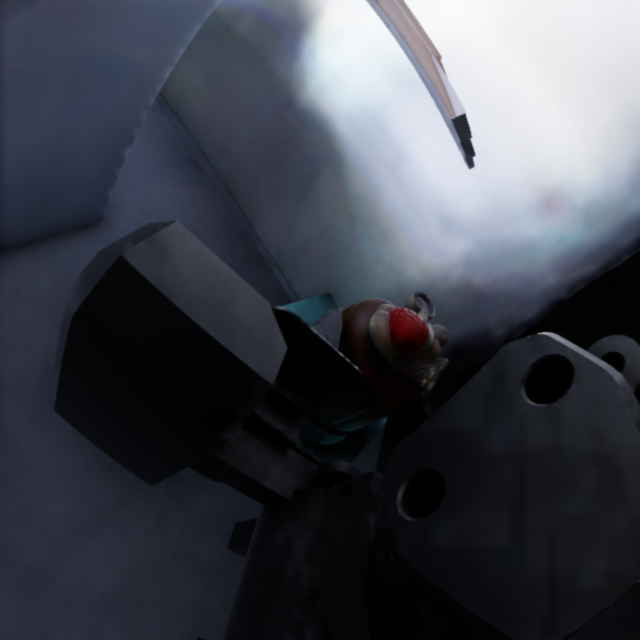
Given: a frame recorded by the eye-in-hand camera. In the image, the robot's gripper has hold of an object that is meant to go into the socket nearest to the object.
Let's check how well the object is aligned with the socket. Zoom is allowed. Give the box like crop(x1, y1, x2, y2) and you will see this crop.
crop(200, 250, 460, 510)
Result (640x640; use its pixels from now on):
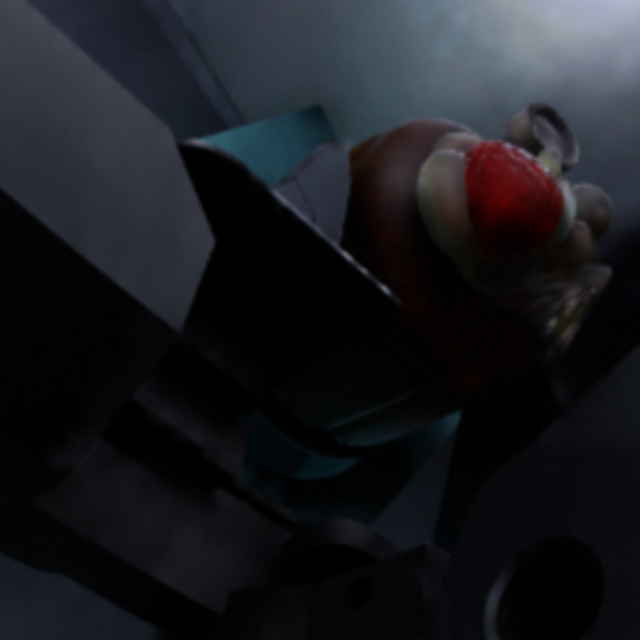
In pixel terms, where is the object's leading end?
(326, 318)
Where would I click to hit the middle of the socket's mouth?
(292, 330)
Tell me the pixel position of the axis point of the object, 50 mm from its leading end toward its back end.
(508, 231)
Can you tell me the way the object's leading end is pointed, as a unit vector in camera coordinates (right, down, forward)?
[-0.63, 0.43, 0.65]
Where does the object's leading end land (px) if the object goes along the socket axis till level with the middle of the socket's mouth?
(312, 324)
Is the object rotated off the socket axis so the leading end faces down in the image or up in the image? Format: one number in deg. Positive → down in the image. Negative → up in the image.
0
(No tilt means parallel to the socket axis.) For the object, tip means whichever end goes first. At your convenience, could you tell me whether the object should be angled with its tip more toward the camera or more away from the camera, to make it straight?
Toward
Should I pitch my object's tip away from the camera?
No.
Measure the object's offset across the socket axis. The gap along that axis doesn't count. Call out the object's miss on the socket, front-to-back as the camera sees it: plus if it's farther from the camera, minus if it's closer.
+7.0 mm
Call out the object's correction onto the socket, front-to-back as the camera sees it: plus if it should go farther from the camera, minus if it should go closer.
-7.0 mm
